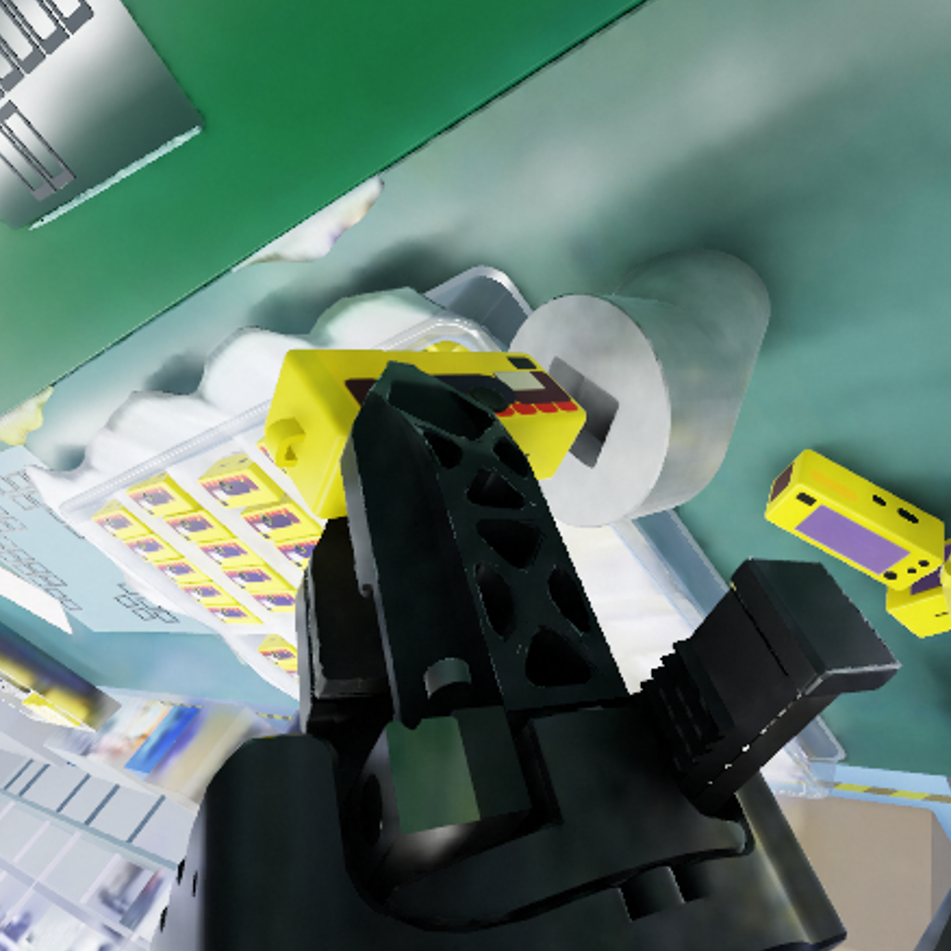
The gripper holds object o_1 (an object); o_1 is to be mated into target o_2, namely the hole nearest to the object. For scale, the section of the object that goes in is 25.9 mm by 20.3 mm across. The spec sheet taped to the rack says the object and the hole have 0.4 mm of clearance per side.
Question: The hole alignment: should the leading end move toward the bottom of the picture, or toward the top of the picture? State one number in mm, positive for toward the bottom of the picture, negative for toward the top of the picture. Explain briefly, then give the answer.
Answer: Leading end at [542, 414], hole at [573, 412]
Gap along the axis ≈ 17.6 mm
Pushed straight in, it lands at [590, 410]
Its miss has a component of 0.2 px toward the top of the picture
Scale that way ≈ 3.76 px/mm
Offset = 0.2 / 3.76 = 0.1 mm
Final answer: 0.1
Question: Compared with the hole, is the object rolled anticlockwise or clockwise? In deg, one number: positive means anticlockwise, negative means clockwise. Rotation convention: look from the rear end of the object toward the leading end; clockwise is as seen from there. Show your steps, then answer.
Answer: Across its leading end, its midline runs from [526, 445] to [559, 381]
Matched to the hole, that would run from [529, 449] to [555, 378]
So it's rolled about 9° clockwise
Final answer: -9
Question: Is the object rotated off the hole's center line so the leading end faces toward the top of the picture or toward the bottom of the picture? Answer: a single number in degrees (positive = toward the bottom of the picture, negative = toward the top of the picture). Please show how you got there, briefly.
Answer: Leading end at [542, 414]
50 mm back along its center line: [353, 429]
If it were straight, that would be at [350, 430]
The difference has a component of 0.8 px toward the top of the picture
At about 5.3 px/mm, that's 0.8 / 5.3 = 0.2 mm
Its rear end leans asin(0.2 / 50) = 0° that way
Final answer: 0
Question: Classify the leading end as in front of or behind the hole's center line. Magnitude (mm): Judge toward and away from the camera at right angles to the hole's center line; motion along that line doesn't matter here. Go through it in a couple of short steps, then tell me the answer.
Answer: Leading end at [542, 414], hole at [573, 412]
Gap along the axis ≈ 17.6 mm
Pushed straight in, it lands at [590, 410]
Its miss has a component of 17.8 px toward the viewer
Scale that way ≈ 2.73 px/mm
Offset = 17.8 / 2.73 = 6.5 mm
Final answer: In front, 6.5 mm
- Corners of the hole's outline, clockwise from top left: [554, 354], [621, 402], [592, 471], [531, 420]
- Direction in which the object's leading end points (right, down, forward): [0.65, -0.08, 0.76]
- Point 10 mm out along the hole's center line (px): [546, 414]
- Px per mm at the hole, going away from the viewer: 2.7
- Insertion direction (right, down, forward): [0.67, -0.08, 0.74]
